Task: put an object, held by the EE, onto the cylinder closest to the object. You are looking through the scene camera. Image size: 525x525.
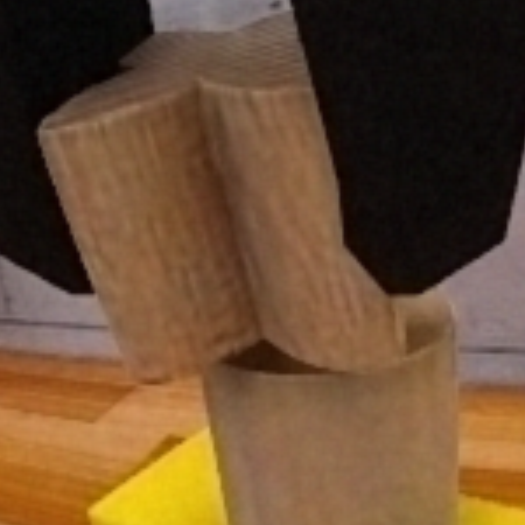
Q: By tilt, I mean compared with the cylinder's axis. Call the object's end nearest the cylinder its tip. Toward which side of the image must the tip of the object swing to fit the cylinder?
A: Left
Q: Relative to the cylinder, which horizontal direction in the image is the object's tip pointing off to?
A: Right
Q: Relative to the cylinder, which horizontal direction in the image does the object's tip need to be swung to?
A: Left
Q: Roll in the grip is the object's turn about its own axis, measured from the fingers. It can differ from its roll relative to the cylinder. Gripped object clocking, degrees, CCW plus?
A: +10°
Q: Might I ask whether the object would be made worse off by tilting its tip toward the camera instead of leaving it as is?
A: No
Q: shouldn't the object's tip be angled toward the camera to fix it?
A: yes
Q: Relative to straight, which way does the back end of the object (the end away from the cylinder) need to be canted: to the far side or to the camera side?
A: Far side
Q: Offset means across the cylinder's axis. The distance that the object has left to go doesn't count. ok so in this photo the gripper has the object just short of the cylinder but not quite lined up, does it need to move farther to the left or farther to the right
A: farther to the right
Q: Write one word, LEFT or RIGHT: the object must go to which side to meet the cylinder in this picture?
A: RIGHT
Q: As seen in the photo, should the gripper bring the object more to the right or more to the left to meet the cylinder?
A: It should bring it more to the right.
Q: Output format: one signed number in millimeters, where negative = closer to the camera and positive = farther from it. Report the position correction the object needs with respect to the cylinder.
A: 5.9
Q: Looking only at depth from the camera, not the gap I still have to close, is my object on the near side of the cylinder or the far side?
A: It's on the near side.
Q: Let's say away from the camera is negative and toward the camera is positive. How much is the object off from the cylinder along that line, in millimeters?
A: +5.9 mm
